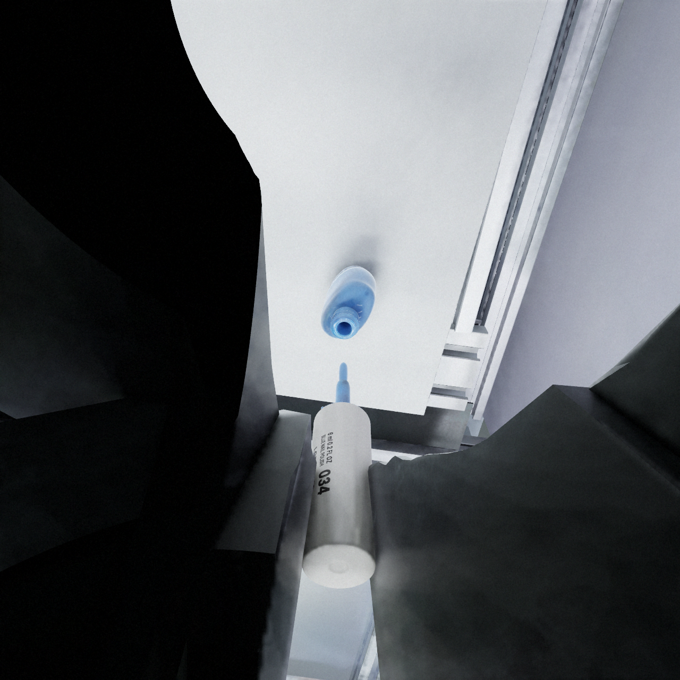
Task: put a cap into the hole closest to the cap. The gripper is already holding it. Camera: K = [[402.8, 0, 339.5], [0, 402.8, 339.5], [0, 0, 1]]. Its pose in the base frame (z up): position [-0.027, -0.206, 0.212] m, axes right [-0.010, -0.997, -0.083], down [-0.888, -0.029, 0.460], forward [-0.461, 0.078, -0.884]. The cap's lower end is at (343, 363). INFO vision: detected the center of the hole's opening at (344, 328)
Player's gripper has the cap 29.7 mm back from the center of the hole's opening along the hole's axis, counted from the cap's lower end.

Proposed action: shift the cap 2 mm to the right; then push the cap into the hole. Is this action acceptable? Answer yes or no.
No. That move goes the wrong way. Swing the cap's tail end 4° to the left, pivoting on its leading end. Move the cap 2 mm to the left. Then slide it straight in.
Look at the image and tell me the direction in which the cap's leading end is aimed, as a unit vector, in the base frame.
[0.01, 0.06, -1.00]
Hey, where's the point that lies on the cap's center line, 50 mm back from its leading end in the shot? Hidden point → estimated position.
(341, 464)
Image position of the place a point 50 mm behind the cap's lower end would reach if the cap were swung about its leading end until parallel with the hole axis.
(329, 462)
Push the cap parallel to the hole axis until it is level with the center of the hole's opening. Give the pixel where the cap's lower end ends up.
(348, 328)
